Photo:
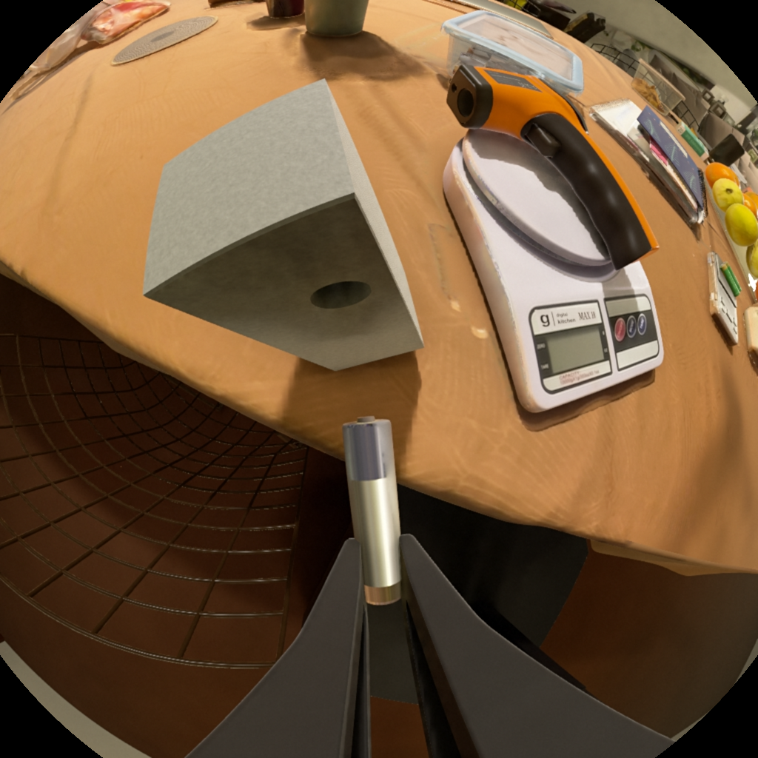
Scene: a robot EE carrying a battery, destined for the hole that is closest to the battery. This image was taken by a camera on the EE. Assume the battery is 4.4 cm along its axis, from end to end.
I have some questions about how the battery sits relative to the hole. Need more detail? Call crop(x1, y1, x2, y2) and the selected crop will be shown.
crop(180, 200, 540, 560)
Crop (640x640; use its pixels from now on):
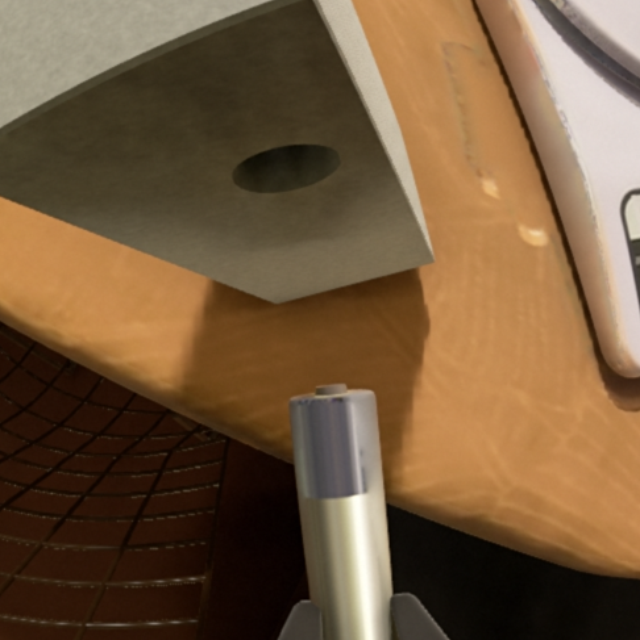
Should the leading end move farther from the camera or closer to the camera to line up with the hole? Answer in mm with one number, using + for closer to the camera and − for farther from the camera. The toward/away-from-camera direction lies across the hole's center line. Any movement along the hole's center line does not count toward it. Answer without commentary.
0.4
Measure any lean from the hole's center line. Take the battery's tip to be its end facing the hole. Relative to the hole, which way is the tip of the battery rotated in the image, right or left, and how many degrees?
Right, 6.8 degrees
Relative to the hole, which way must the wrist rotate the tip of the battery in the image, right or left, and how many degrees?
Left, 6.8 degrees
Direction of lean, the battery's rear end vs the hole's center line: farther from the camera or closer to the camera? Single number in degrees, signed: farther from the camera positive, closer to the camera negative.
6.2
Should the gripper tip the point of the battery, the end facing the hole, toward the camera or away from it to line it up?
Away from it
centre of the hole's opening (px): (286, 169)
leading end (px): (330, 385)
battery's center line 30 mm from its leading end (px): (353, 616)
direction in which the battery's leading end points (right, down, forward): [-0.09, -0.99, 0.06]
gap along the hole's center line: 28.1 mm
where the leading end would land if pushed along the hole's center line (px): (287, 170)
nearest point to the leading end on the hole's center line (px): (330, 385)
